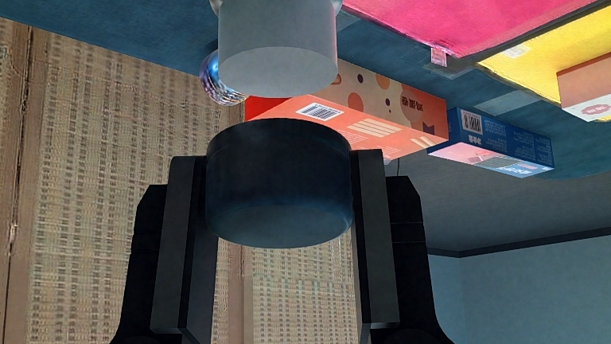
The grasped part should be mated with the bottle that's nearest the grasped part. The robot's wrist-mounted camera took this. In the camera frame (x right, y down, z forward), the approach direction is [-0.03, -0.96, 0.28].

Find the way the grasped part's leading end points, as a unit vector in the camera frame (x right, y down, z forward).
[-0.02, -0.91, 0.42]
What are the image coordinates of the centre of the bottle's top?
(278, 75)
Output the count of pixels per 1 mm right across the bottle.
4.4
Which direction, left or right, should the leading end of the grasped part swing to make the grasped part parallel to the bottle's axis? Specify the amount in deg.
1 deg left
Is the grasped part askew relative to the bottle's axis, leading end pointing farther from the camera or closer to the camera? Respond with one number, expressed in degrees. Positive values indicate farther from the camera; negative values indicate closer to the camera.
9
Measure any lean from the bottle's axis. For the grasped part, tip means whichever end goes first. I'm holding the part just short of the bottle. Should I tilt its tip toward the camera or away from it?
Toward the camera.
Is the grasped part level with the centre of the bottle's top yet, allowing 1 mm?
no
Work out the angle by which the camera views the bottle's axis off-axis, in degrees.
64
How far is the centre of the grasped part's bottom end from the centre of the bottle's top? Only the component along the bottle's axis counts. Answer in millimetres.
17.8 mm
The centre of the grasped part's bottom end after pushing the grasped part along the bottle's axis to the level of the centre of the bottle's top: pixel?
(278, 78)
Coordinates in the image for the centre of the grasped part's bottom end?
(279, 152)
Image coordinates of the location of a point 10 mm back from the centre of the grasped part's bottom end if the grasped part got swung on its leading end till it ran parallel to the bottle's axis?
(280, 196)
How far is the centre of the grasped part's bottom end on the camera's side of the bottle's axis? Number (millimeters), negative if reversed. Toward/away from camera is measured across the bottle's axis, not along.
-1.8
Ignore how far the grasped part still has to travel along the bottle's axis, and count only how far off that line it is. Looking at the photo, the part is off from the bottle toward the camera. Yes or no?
No
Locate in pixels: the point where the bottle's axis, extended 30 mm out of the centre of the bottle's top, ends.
(280, 205)
